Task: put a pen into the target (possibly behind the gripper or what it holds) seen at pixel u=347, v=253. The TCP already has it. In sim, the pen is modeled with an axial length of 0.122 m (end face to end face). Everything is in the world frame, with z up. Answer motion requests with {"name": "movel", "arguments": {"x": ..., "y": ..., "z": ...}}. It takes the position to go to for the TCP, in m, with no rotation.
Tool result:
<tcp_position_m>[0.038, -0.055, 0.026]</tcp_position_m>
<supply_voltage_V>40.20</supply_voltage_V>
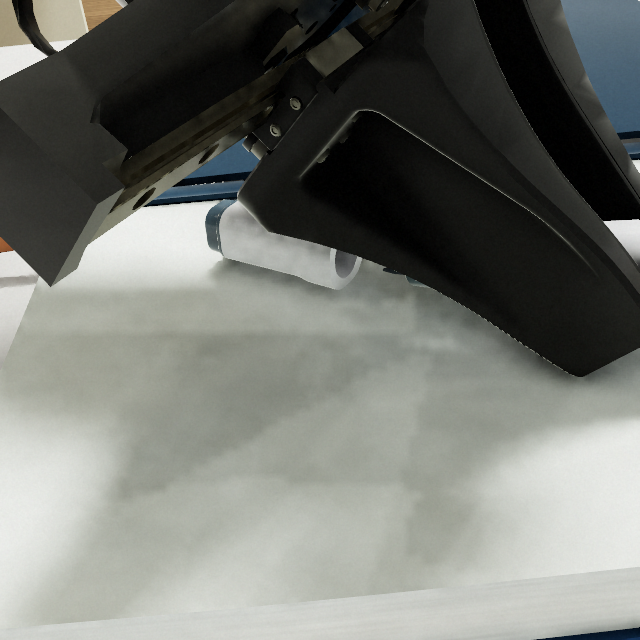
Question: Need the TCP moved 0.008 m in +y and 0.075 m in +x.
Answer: {"name": "movel", "arguments": {"x": 0.113, "y": -0.047, "z": 0.026}}

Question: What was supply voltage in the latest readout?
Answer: 40.20 V
